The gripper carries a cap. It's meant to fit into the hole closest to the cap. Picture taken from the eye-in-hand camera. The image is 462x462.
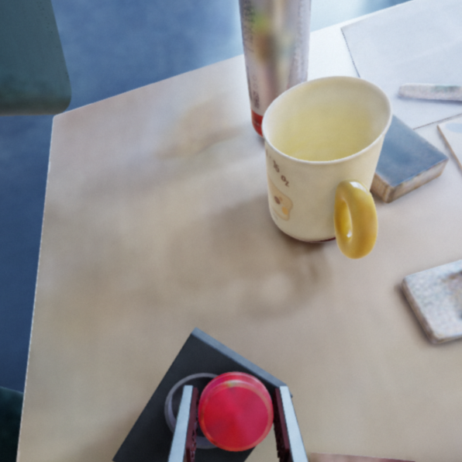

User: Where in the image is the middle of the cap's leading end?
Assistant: (235, 406)
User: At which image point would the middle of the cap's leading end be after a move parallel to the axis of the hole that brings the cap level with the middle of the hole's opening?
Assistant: (235, 405)
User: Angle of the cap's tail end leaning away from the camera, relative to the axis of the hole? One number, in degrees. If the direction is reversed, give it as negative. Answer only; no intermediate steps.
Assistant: -3
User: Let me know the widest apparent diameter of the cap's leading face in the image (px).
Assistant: 72 px
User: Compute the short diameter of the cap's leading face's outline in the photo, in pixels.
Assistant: 68 px
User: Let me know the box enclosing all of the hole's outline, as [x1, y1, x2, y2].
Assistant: [168, 376, 242, 445]
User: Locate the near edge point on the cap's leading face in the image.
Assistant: (238, 371)
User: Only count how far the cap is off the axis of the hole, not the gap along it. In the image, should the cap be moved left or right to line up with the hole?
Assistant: Left
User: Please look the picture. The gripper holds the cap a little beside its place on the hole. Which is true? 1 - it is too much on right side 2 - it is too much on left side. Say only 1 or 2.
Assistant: 1
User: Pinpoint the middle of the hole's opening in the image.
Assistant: (205, 412)
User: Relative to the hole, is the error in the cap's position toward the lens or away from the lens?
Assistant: Toward the lens
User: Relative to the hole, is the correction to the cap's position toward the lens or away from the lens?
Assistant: Away from the lens
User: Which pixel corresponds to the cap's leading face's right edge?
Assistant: (271, 409)
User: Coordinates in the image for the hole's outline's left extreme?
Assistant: (168, 409)
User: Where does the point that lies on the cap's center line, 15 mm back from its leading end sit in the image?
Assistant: (235, 416)
